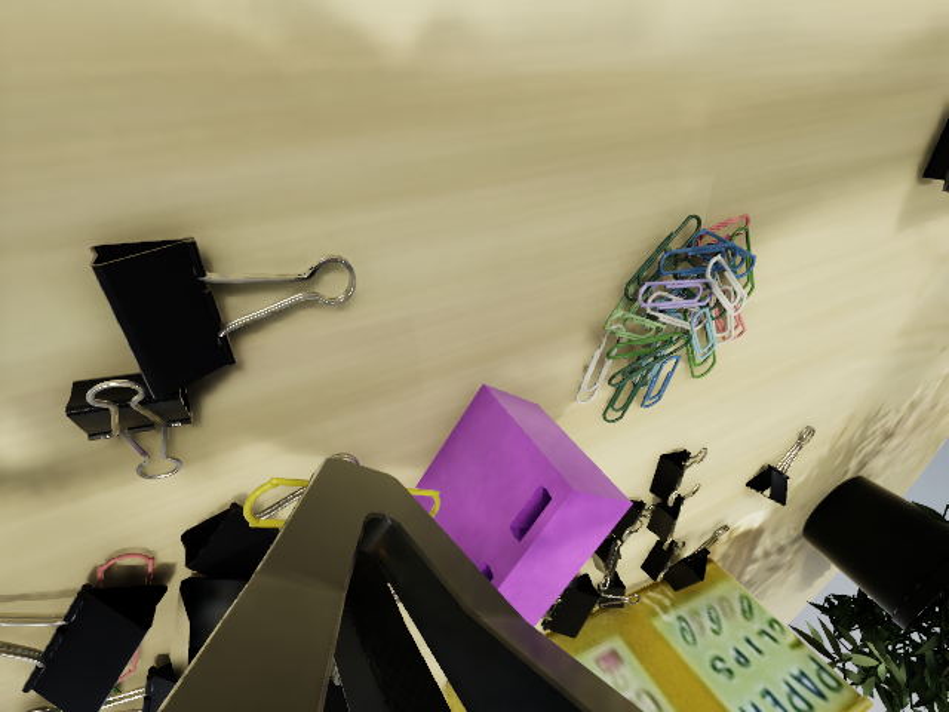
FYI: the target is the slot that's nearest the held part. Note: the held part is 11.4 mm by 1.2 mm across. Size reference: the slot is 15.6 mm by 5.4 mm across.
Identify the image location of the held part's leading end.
[436, 512]
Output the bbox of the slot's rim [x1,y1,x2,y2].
[508, 482, 553, 544]
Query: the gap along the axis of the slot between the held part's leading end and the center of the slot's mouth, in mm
28 mm
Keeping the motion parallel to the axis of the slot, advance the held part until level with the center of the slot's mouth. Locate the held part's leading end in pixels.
[522, 523]
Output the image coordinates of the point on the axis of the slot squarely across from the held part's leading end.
[444, 500]
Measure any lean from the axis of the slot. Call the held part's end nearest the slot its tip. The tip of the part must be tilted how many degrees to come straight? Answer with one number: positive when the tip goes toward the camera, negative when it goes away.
+6°
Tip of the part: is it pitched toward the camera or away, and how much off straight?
Away, 6°
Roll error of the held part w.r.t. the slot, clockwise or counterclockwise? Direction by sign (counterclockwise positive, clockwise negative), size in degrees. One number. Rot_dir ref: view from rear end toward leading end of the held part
3
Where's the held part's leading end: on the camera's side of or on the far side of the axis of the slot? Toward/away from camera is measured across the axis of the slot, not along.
far side
